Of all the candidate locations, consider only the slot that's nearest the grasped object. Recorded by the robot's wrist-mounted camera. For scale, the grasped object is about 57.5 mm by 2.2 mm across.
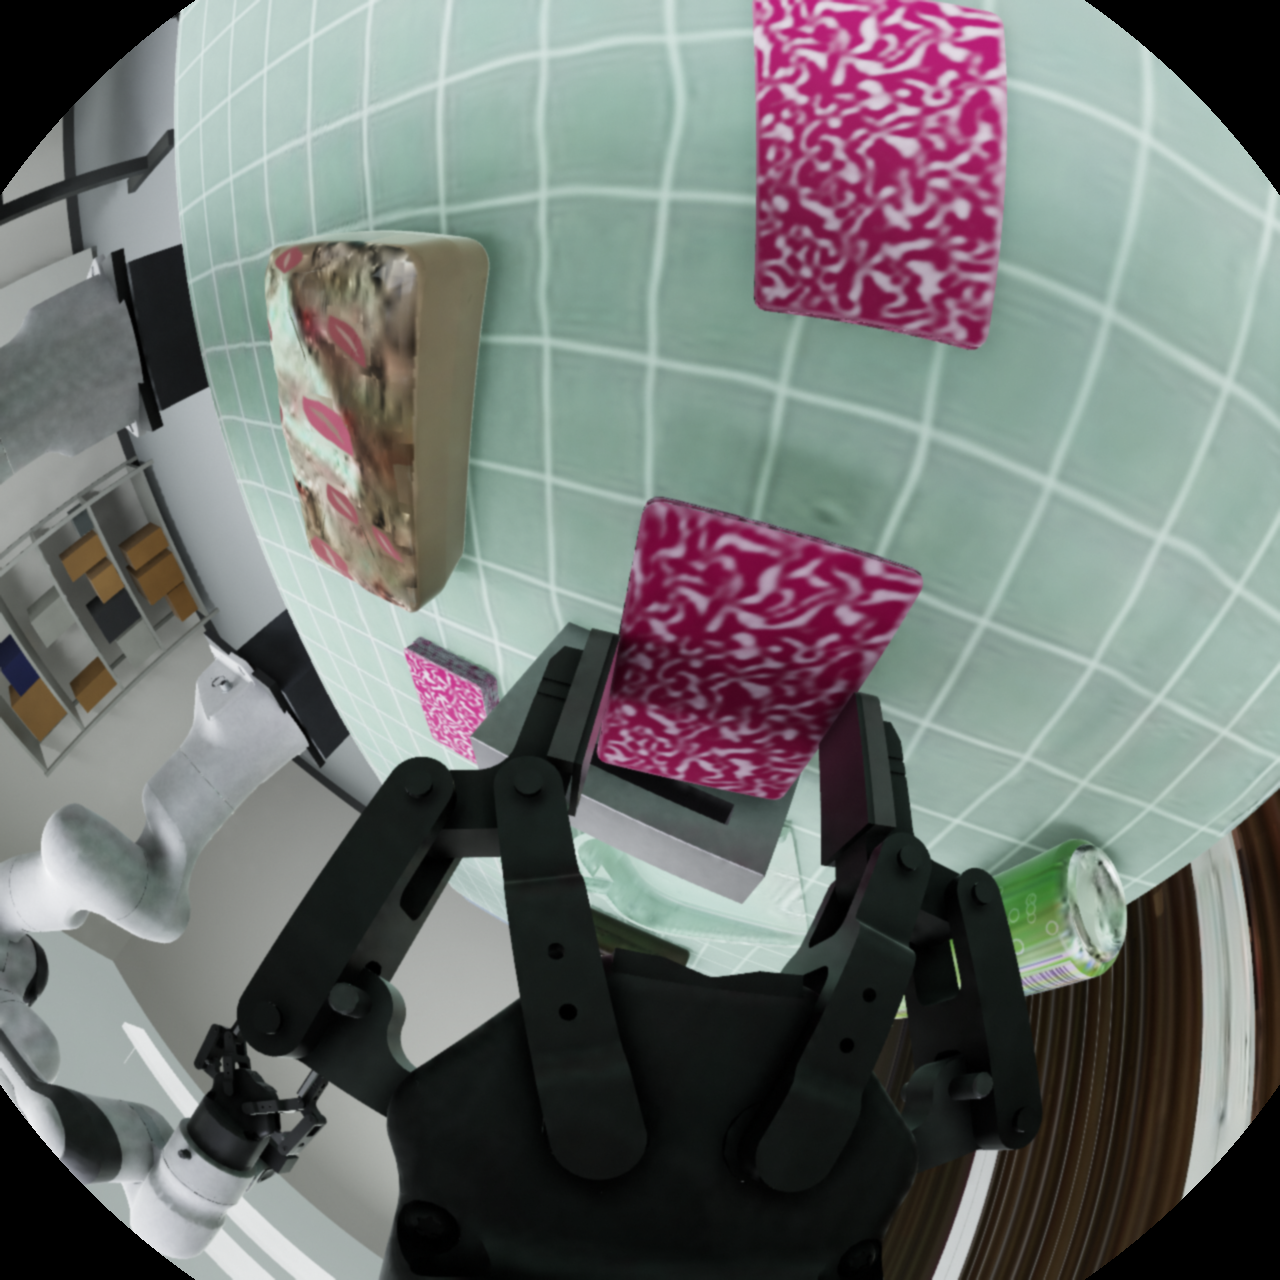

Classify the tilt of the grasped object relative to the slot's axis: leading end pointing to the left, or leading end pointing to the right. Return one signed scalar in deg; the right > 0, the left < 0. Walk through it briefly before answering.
Leading end at (687, 781)
50 mm back along its center line: (737, 670)
If it were straight, that would be at (721, 669)
The difference has a component of 15.7 px to the right
At about 4.34 px/mm, that's 15.7 / 4.34 = 3.6 mm
Its rear end leans asin(3.6 / 50) = 4° that way, so its leading end points to the left
Answer: -4
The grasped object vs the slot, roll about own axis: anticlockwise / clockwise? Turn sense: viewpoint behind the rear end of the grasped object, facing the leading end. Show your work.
Across its leading end, its midline runs from (597, 759) to (774, 799)
Matched to the slot, that would run from (606, 740) to (770, 819)
So it's rolled about 15° anticlockwise
Answer: Anticlockwise
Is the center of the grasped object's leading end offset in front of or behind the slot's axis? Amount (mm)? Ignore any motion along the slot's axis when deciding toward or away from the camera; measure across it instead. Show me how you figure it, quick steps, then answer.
Leading end at (687, 781), slot at (642, 776)
Gap along the axis ≈ 12.5 mm
Pushed straight in, it lands at (681, 800)
Its miss has a component of 14.8 px toward the viewer
Scale that way ≈ 2.65 px/mm
Offset = 14.8 / 2.65 = 5.6 mm
Answer: In front, 5.6 mm
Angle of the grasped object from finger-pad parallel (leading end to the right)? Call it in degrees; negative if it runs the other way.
0
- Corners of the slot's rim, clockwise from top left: (564, 728), (736, 805), (727, 825), (552, 745)
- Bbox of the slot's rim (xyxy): [552, 728, 736, 825]
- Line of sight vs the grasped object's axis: 33 degrees
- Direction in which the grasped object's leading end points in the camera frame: [-0.16, 0.70, 0.69]
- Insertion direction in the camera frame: [-0.09, 0.71, 0.70]
